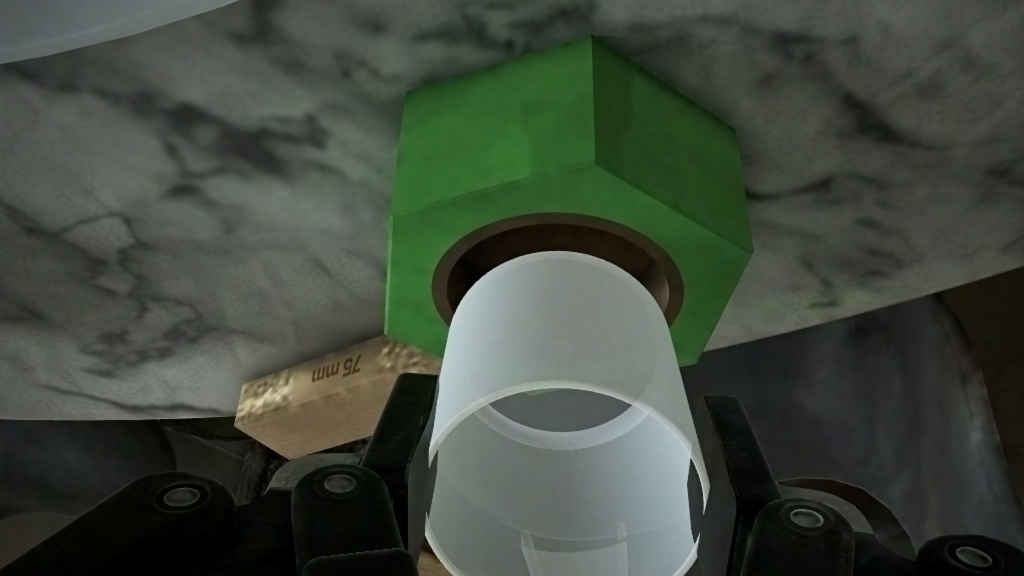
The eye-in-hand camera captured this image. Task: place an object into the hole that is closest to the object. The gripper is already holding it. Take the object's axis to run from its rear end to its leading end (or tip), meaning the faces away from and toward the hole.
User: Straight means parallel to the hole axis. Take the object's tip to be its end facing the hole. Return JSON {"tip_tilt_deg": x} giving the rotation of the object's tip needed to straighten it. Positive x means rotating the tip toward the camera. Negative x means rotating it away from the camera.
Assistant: {"tip_tilt_deg": 25.7}
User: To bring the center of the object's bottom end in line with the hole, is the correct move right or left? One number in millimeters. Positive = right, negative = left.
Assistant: -0.4
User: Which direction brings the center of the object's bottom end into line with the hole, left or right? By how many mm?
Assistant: Left, 0.4 mm
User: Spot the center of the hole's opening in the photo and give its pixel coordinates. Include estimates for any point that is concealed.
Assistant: (557, 297)
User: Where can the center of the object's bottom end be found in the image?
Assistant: (559, 349)
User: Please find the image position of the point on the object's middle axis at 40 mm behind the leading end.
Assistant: (559, 474)
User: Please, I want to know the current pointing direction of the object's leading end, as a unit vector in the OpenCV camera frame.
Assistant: [0.04, -0.46, 0.89]
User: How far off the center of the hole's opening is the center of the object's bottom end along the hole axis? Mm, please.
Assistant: 12.8 mm
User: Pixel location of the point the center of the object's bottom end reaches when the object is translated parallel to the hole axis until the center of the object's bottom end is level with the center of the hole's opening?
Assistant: (559, 297)
